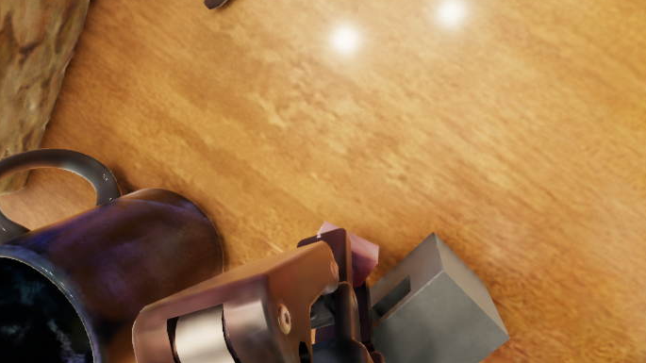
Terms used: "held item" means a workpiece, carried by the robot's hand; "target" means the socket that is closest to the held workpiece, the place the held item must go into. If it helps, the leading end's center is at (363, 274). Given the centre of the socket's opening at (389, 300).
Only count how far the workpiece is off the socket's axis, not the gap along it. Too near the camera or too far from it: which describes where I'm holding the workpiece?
Too far from it.

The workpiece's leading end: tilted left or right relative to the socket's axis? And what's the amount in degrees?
Right, 13 deg

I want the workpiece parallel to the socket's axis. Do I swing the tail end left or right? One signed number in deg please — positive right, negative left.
13

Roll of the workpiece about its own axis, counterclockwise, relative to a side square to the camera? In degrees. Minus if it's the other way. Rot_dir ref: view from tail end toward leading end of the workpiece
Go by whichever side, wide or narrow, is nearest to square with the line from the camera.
-23

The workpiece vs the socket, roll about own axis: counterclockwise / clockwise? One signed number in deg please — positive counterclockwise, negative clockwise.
-2

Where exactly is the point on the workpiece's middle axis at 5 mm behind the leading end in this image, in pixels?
(354, 268)

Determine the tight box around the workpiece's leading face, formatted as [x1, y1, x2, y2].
[347, 246, 378, 304]

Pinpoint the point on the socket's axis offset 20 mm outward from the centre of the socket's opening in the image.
(357, 266)

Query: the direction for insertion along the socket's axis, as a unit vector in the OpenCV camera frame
[0.70, 0.71, -0.05]

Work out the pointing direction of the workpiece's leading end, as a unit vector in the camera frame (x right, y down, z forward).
[0.84, 0.54, -0.02]

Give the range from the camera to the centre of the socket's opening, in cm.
19.2 cm

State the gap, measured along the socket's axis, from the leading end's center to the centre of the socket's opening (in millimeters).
15 mm

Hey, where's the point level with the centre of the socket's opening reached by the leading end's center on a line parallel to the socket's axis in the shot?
(388, 299)
